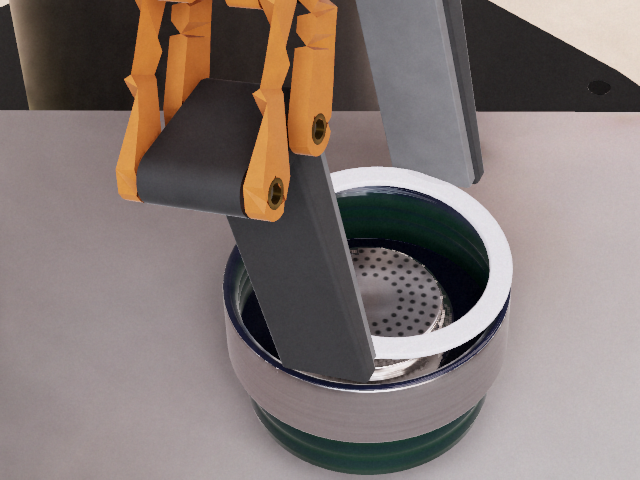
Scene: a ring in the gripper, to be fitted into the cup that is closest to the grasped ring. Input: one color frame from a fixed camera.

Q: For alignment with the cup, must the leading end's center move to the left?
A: Yes
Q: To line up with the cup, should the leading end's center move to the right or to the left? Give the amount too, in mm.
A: Left, 4.6 mm
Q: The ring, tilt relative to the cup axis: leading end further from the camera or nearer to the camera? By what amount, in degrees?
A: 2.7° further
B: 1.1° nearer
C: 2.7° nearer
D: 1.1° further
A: A
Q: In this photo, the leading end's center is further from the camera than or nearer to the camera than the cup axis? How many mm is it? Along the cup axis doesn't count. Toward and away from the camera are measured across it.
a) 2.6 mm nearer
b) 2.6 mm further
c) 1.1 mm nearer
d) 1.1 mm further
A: c
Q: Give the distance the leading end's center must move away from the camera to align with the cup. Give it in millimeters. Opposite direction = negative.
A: 1.1
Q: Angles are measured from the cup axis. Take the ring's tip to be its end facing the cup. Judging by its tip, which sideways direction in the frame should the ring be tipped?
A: Right
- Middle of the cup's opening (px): (366, 279)
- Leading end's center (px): (386, 261)
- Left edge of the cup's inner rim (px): (229, 279)
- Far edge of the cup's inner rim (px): (366, 185)
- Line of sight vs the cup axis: 43.9°
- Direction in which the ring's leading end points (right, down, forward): [-0.06, 0.67, 0.74]
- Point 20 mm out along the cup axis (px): (366, 218)
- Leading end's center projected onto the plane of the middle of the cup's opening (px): (386, 282)
